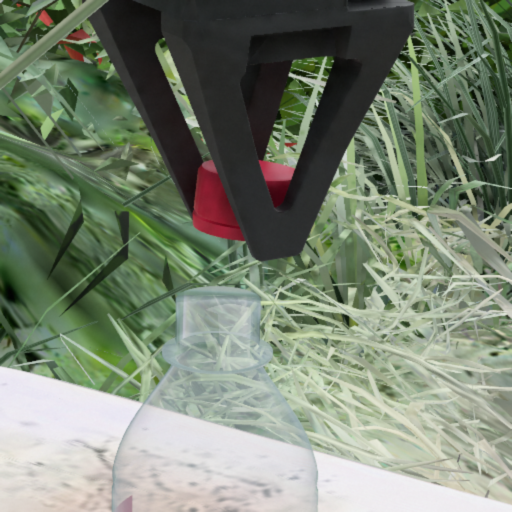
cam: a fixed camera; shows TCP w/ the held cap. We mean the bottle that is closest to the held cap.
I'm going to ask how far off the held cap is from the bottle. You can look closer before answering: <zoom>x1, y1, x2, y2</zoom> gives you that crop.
<zoom>160, 190, 370, 400</zoom>
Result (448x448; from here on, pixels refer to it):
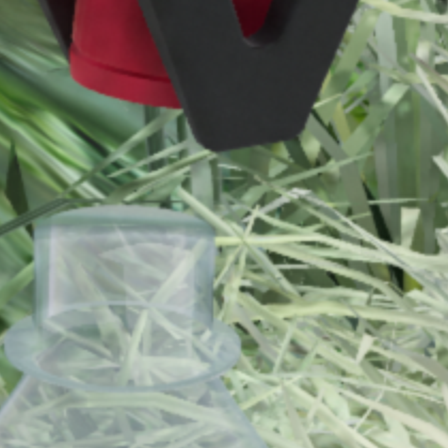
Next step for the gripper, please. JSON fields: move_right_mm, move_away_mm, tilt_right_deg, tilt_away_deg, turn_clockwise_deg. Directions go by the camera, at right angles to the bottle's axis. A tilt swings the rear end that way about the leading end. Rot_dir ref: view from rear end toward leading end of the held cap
{"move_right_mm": -7.9, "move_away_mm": -5.2, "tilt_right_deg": -4, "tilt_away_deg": -3, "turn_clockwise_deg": 0}
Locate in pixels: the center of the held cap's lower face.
[184, 82]
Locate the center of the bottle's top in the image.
[124, 233]
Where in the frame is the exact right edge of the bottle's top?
[215, 235]
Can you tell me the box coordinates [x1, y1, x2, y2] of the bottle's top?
[34, 205, 215, 264]
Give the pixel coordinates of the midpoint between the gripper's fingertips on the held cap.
[186, 113]
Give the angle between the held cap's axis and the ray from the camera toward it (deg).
77°
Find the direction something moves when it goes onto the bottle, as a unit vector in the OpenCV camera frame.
[-0.02, 0.95, 0.30]
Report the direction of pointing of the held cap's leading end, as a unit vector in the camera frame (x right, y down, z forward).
[-0.10, 0.96, 0.25]
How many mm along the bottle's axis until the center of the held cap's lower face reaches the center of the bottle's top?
20.4 mm
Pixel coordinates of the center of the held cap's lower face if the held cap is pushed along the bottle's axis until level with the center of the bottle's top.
[181, 222]
